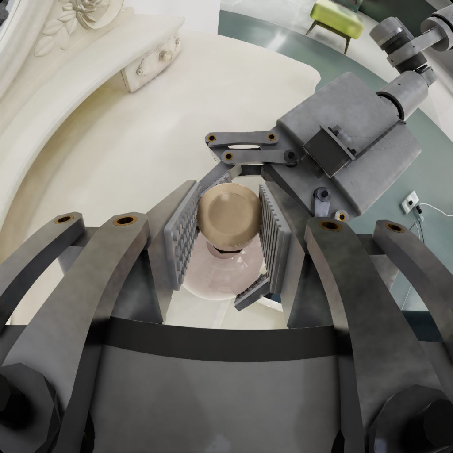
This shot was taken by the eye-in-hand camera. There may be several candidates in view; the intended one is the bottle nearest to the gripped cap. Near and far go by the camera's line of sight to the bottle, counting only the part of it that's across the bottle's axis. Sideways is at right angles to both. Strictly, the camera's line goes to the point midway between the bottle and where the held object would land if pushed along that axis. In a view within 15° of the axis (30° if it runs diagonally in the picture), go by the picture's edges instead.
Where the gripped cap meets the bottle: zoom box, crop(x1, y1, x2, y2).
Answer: crop(160, 180, 260, 280)
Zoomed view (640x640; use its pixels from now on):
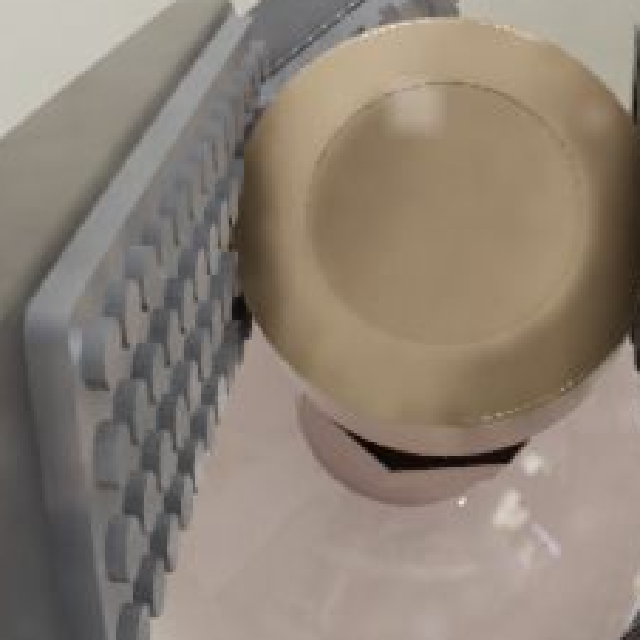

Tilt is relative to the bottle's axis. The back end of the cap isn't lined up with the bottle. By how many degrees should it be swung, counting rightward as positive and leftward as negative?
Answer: +6°

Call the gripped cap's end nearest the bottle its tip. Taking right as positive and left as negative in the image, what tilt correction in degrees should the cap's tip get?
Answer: -6°

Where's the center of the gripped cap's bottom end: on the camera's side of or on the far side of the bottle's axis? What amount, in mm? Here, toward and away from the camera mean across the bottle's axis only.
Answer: Far side, 3.3 mm

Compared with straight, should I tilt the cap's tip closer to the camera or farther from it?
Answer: Closer to the camera.

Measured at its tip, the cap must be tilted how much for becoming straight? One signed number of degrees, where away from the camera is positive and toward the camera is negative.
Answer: -4°
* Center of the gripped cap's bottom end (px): (447, 267)
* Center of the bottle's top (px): (439, 328)
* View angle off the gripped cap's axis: 15°
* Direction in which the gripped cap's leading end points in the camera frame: [0.03, 0.24, 0.97]

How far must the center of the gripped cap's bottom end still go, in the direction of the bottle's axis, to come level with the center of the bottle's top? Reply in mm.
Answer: Unclear from nearly end-on: probably 2 to 14 mm. A look from the side would settle it.
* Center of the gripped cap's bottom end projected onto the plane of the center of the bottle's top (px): (440, 284)
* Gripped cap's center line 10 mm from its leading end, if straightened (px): (464, 228)
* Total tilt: 7°
